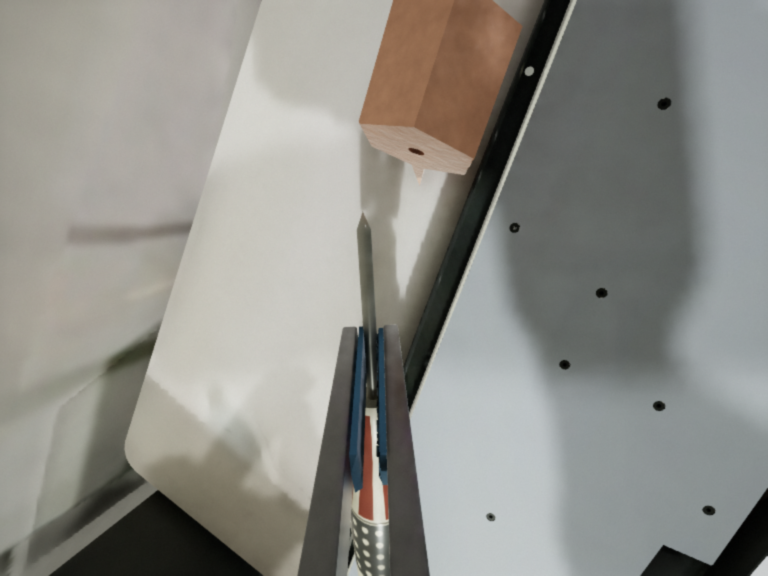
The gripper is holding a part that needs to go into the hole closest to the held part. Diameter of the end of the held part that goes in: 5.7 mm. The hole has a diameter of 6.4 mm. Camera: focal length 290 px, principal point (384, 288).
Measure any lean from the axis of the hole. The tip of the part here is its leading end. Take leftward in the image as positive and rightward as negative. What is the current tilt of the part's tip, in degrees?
21°
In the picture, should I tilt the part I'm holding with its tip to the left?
No
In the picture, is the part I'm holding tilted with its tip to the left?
Yes
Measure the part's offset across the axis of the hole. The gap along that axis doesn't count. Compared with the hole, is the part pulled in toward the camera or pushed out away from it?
Pulled in
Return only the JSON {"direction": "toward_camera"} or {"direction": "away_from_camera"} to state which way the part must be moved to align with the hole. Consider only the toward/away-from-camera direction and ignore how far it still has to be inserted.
{"direction": "away_from_camera"}
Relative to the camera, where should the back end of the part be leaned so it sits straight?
Toward the camera
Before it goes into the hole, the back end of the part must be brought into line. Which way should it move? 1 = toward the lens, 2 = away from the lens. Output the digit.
1
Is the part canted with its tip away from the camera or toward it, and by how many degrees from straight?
Tip toward the camera, 2°
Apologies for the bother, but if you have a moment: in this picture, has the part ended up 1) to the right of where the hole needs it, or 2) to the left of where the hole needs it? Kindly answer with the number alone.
2
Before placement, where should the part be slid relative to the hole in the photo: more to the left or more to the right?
It should be slid more to the right.
